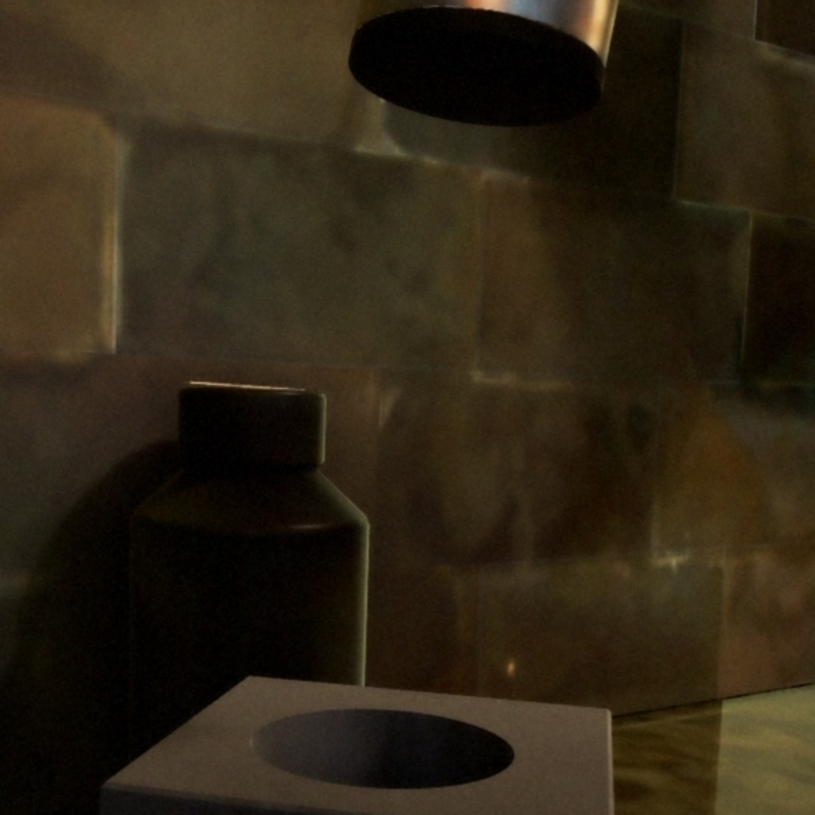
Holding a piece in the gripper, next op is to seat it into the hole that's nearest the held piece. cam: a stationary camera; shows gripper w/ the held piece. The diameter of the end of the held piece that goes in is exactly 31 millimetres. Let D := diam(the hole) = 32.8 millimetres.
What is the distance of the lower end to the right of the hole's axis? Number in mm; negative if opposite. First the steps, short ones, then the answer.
Lower end at [472, 85], hole at [380, 744]
Gap along the axis ≈ 81.4 mm
Pushed straight in, it lands at [446, 733]
Its miss has a component of 65.5 px to the right
Scale that way ≈ 7.9 px/mm
Offset = 65.5 / 7.9 = 8.3 mm
Answer: 8.3

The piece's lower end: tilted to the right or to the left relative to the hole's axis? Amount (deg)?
left, 8°

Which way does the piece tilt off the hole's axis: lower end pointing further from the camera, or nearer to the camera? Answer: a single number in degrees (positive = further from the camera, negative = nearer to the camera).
-3

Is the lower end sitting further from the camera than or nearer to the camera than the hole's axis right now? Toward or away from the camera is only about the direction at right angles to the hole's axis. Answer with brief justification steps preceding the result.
Lower end at [472, 85], hole at [380, 744]
Gap along the axis ≈ 81.4 mm
Pushed straight in, it lands at [446, 733]
Its miss has a component of 14.8 px further from the camera
Scale that way ≈ 2.28 px/mm
Offset = 14.8 / 2.28 = 6.5 mm
Answer: further

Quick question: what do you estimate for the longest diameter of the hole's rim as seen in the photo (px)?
264 px

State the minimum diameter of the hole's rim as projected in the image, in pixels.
79 px

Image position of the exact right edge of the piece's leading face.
[599, 102]

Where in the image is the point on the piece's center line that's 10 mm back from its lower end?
[487, 2]

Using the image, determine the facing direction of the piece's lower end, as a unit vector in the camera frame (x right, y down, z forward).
[-0.17, 0.98, 0.07]

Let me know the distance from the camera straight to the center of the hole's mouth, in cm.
14.2 cm

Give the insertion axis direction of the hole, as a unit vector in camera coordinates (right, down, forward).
[-0.02, 0.99, 0.10]

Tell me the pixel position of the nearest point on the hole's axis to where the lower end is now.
[402, 70]
